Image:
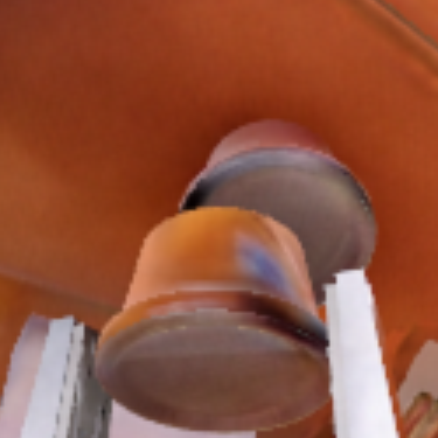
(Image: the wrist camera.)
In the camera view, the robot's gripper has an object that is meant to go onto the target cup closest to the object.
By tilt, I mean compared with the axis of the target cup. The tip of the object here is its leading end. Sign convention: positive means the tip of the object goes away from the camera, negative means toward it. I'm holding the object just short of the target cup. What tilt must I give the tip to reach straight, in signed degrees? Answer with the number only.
17
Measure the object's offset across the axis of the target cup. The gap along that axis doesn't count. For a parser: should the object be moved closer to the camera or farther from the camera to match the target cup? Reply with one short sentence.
It should be moved farther from the camera.
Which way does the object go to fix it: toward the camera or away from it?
Away from the camera, 6.2 mm.
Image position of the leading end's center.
(222, 254)
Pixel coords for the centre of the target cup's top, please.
(275, 241)
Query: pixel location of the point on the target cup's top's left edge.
(174, 243)
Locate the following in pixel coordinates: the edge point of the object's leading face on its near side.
(219, 202)
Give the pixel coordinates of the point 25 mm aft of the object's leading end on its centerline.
(218, 377)
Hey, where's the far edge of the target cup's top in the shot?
(275, 319)
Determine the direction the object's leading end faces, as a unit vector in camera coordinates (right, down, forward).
[0.03, -0.72, 0.69]
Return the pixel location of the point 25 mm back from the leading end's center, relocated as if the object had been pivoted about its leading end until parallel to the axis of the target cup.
(219, 349)
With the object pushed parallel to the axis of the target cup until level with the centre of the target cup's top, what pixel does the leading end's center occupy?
(223, 217)
